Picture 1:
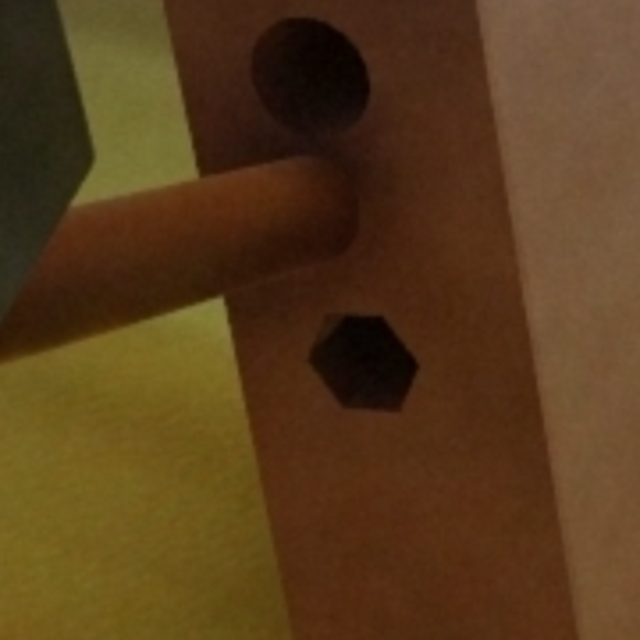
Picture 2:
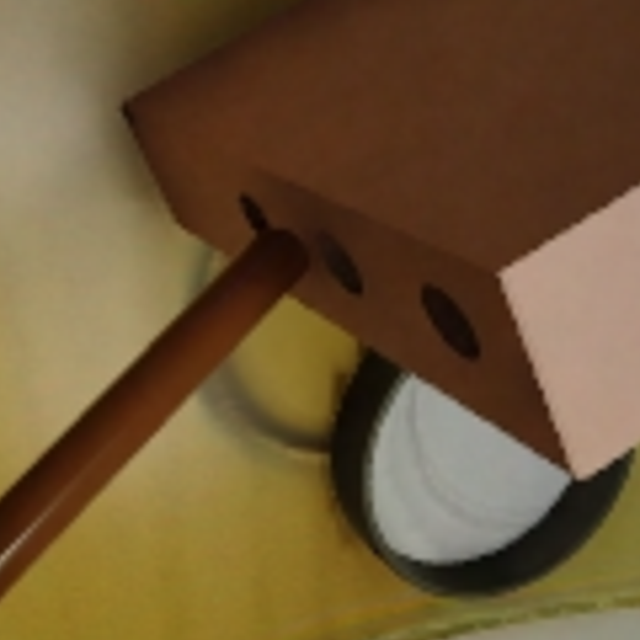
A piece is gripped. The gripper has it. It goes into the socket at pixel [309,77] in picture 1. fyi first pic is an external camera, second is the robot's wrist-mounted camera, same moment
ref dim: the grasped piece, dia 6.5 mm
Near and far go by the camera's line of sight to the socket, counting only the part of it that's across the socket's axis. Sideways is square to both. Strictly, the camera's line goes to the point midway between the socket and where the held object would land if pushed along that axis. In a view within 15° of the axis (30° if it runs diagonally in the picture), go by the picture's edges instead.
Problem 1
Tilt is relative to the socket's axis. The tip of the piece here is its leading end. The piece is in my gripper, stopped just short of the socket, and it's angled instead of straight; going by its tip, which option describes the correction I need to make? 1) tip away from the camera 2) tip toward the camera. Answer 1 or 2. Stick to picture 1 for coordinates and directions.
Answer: 2
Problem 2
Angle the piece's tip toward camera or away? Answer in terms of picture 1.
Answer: toward
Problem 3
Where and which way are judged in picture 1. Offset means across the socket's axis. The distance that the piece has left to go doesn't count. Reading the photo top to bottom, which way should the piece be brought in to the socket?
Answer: Toward the top
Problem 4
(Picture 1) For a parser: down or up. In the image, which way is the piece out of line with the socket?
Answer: down
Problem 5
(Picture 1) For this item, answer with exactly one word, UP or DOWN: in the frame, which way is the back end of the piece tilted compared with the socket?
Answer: UP
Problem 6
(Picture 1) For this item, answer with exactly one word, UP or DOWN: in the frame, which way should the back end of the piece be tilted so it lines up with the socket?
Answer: DOWN
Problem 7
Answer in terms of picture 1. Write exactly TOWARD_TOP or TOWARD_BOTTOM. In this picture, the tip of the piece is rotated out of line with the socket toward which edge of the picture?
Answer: TOWARD_BOTTOM
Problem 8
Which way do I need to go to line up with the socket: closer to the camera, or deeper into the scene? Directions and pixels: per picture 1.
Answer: Closer to the camera.
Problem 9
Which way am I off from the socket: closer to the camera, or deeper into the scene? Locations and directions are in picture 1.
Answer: Deeper into the scene.
